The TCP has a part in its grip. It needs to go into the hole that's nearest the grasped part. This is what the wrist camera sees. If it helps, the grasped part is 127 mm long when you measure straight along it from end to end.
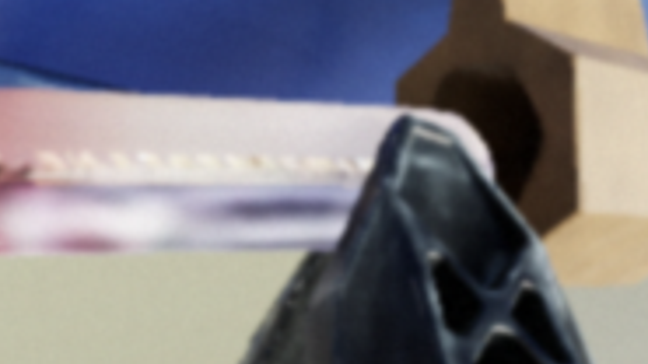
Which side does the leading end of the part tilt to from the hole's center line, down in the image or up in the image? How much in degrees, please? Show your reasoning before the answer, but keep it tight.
Leading end at (465, 178)
50 mm back along its center line: (88, 171)
If it were straight, that would be at (120, 147)
The difference has a component of 29.7 px down in the image
At about 10.41 px/mm, that's 29.7 / 10.41 = 2.9 mm
Its tail end leans asin(2.9 / 50) = 3° that way, so its leading end points up in the image
Answer: 3° up
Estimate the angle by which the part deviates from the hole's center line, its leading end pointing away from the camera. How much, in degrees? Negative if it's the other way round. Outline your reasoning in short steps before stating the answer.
If it were straight, the part would be seen about 42° from end-on
It's seen about 50° from end-on
Its tail end leans 50 - 42 = 8° farther from the camera, so its leading end points closer to the camera
Answer: -8
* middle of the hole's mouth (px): (477, 139)
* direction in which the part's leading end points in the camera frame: [0.82, 0.15, 0.56]
